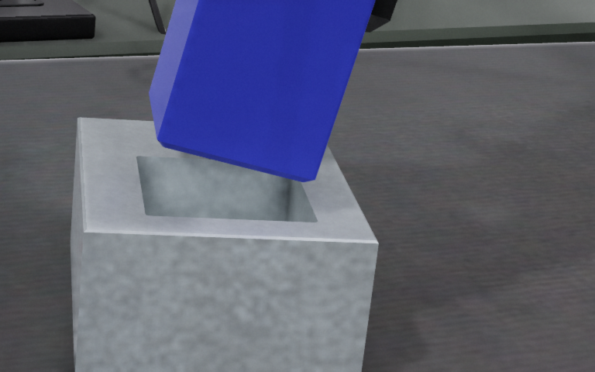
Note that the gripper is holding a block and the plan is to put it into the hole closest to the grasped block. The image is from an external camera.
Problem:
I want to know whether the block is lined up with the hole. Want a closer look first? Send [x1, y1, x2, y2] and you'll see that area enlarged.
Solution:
[70, 0, 400, 330]
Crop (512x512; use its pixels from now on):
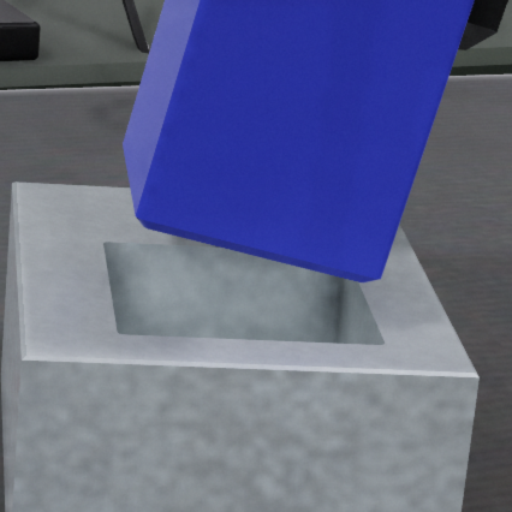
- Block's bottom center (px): (244, 218)
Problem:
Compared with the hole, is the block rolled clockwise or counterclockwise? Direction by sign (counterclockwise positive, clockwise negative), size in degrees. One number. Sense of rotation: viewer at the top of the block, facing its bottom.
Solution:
-1
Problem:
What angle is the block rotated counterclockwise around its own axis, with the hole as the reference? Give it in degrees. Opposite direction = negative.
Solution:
-1
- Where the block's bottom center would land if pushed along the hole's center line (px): (237, 286)
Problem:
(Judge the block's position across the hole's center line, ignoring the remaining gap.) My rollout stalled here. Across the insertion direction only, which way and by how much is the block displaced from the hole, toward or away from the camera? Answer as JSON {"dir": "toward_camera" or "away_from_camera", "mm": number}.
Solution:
{"dir": "away_from_camera", "mm": 2.5}
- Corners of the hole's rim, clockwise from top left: (103, 241), (345, 253), (386, 345), (117, 334)
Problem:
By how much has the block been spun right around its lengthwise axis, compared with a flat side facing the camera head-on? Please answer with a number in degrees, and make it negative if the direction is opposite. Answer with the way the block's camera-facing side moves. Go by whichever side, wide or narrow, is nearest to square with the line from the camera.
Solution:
11
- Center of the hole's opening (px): (238, 291)
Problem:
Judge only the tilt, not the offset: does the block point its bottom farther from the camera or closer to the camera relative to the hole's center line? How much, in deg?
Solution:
Closer, 2 deg
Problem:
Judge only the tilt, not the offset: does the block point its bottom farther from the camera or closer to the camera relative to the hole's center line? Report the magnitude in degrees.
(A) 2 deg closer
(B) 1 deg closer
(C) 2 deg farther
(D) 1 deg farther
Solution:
A
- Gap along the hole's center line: 13.5 mm
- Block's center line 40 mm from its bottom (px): (307, 16)
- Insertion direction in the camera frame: [-0.11, 0.93, 0.34]
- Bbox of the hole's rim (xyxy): [103, 241, 386, 345]
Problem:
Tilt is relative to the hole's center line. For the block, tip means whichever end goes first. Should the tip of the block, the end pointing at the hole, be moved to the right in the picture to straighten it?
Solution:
Yes
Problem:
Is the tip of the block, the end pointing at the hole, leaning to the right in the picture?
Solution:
No
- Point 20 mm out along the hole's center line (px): (248, 189)
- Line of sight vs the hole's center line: 70 deg
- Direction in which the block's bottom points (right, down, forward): [-0.30, 0.91, 0.29]
